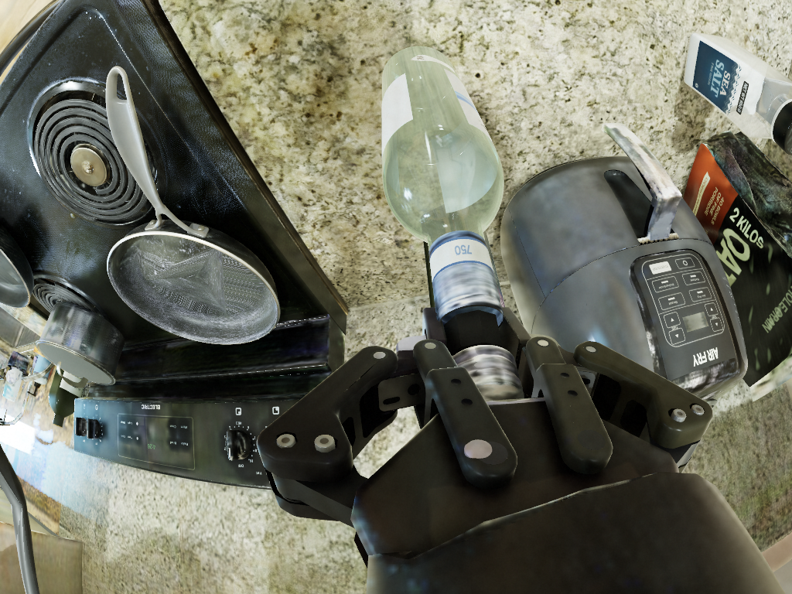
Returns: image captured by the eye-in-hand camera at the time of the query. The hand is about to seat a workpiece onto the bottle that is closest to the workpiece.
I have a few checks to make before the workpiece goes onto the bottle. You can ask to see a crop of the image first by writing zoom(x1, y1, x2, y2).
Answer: zoom(400, 310, 520, 430)
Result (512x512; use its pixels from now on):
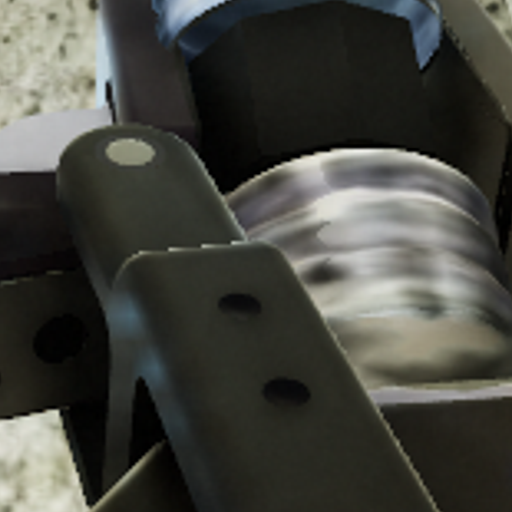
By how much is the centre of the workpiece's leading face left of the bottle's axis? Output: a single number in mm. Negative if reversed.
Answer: -1
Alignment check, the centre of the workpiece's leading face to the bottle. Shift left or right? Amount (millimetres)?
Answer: 1 mm left
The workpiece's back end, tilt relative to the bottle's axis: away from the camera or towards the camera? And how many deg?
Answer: 16.1° towards
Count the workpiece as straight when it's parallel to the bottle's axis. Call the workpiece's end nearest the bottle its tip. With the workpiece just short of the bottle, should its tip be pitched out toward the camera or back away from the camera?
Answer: Out toward the camera
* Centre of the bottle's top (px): (326, 195)
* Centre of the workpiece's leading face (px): (339, 250)
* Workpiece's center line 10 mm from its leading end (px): (354, 336)
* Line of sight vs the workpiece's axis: 52.4°
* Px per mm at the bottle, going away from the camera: 4.1
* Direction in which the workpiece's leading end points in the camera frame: [0.02, -0.64, 0.77]
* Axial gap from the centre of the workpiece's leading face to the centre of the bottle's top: 7 mm
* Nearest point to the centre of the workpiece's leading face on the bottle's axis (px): (335, 258)
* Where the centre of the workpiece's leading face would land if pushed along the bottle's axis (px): (330, 187)
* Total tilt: 16.2°
